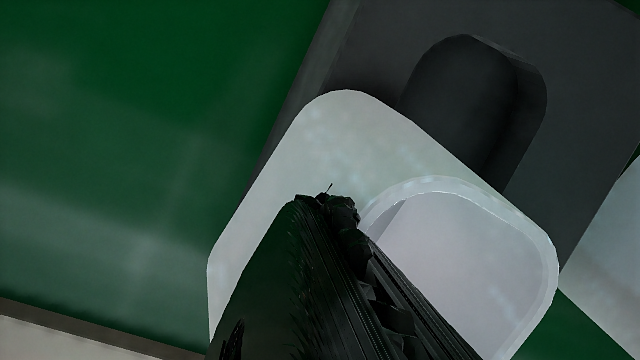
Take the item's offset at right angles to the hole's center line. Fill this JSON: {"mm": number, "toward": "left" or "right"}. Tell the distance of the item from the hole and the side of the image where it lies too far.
{"mm": 24.1, "toward": "left"}
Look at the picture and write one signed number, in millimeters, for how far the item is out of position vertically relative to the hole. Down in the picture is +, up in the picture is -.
+6.8 mm
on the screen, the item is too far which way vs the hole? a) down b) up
a
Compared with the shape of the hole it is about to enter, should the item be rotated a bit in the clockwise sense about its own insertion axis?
No
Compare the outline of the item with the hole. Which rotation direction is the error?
Clockwise
